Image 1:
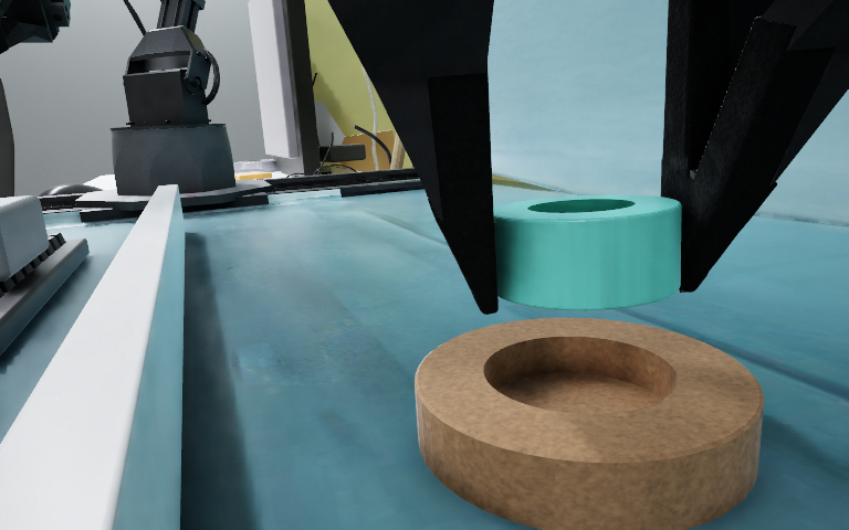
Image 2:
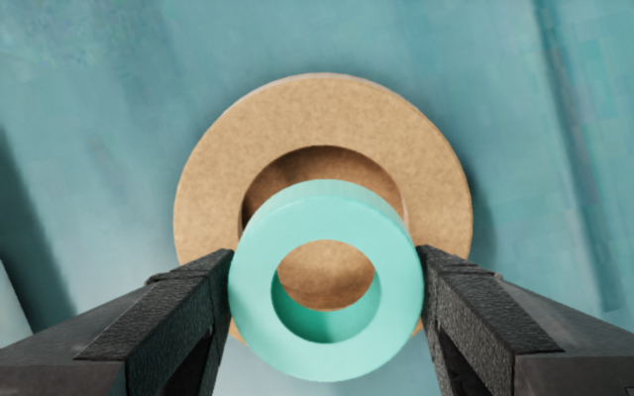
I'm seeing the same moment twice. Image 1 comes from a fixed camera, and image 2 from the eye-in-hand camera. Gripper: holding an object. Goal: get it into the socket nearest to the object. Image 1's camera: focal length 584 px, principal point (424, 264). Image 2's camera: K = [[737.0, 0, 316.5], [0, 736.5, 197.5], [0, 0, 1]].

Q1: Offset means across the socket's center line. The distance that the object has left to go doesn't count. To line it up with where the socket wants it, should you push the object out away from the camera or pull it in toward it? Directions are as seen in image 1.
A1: Push out
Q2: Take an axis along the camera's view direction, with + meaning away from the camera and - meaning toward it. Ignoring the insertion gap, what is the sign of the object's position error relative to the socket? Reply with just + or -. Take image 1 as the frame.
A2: -
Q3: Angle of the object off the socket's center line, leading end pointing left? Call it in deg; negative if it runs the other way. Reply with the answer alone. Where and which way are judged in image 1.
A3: -1
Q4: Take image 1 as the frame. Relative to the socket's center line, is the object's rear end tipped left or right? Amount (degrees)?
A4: 1° left
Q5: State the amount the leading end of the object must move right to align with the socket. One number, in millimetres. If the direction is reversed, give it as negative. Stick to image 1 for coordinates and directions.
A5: -1.2
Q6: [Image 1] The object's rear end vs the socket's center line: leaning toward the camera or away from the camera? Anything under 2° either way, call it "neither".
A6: neither
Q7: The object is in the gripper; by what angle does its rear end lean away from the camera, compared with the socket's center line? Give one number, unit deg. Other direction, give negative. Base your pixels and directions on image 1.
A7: 1
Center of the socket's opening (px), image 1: (576, 369)
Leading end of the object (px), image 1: (581, 285)
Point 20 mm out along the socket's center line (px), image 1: (576, 292)
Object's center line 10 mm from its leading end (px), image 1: (580, 243)
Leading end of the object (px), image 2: (325, 265)
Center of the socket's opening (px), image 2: (323, 229)
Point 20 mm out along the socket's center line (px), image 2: (324, 252)
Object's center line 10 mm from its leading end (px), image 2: (325, 278)
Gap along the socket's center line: 22.5 mm
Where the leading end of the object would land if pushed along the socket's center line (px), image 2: (324, 237)
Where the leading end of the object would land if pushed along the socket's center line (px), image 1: (581, 372)
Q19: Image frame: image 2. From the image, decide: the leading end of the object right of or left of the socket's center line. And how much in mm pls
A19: 0.3 mm right
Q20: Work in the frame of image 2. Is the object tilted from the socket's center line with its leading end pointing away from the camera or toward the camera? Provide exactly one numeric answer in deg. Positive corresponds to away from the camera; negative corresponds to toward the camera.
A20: 1
